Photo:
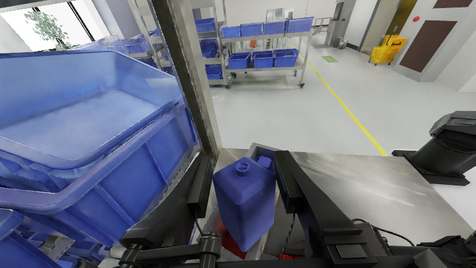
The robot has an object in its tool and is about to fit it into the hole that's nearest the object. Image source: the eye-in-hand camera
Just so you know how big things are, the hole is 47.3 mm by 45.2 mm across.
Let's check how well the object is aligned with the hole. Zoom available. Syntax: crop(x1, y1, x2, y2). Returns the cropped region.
crop(110, 88, 290, 268)
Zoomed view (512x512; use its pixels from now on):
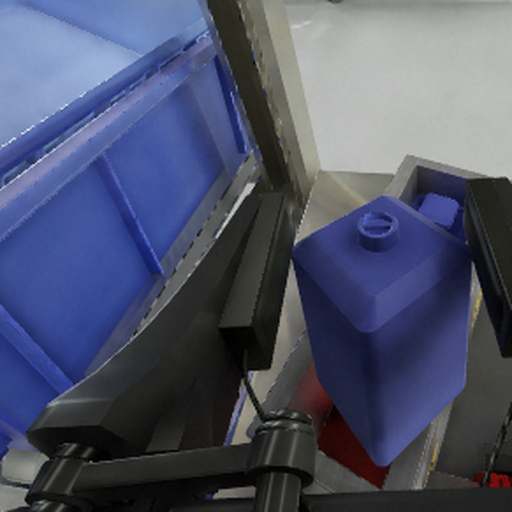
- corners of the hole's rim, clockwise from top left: [336, 314], [427, 358], [381, 491], [277, 424]
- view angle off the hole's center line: 18 degrees

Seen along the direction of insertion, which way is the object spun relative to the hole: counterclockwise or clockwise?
It's spun clockwise.

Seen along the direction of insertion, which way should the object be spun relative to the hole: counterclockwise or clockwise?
It should be spun counterclockwise.
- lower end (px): [389, 378]
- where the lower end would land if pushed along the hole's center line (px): [390, 387]
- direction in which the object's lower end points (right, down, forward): [0.08, 0.89, 0.45]

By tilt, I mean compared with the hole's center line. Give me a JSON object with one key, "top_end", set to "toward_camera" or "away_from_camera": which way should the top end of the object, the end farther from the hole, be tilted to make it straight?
{"top_end": "toward_camera"}

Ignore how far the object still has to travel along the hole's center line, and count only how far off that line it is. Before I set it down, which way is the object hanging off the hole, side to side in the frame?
Right
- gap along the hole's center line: 9.6 mm
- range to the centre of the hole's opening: 19.5 cm
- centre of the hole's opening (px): [355, 389]

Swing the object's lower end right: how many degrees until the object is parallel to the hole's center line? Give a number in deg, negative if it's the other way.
3
